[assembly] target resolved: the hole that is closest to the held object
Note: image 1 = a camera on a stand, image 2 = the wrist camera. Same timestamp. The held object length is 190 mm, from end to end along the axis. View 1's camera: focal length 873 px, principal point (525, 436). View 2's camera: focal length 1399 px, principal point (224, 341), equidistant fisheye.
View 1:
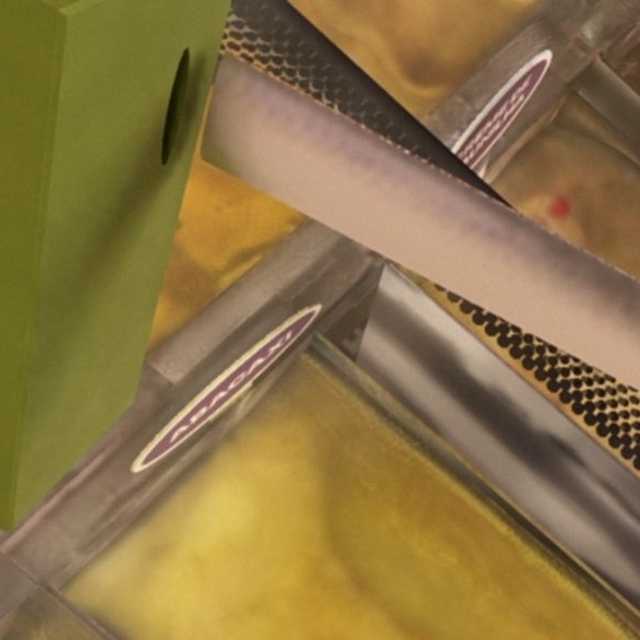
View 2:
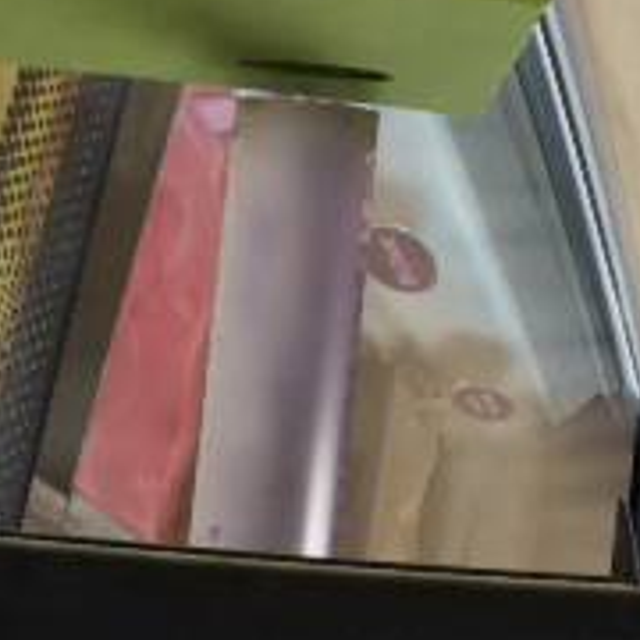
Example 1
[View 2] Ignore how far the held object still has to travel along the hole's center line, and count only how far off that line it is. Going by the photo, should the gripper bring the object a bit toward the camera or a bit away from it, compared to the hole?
A bit toward the camera, 5.0 mm.
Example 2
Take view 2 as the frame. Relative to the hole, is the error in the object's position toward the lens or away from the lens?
Away from the lens
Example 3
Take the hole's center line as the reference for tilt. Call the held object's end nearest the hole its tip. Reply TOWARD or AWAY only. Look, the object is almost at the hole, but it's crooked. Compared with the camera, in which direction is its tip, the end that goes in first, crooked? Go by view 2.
TOWARD
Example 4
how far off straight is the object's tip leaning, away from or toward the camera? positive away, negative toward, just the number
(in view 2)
-5.1°
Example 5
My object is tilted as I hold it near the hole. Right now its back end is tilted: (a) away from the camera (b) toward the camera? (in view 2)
a
